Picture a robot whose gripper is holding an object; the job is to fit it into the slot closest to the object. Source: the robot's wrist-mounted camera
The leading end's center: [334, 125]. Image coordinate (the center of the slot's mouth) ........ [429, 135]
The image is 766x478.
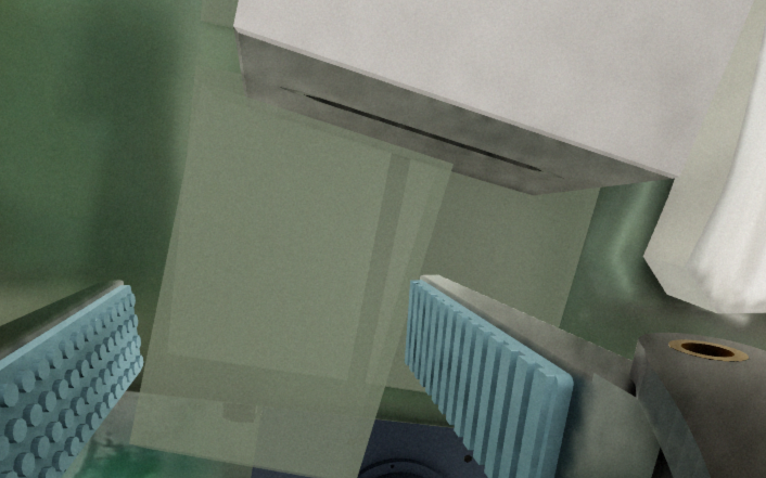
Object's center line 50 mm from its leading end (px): [283, 323]
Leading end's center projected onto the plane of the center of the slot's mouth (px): [339, 104]

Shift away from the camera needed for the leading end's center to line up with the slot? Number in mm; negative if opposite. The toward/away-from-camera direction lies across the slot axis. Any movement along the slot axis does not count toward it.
5

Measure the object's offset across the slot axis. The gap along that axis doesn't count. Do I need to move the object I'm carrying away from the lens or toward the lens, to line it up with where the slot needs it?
I need to move it away from the lens.

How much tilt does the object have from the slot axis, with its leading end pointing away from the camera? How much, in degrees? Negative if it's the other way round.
1.8

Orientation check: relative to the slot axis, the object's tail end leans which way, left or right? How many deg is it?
Right, 0.2 deg
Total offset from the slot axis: 24 mm
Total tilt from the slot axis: 1.9 deg
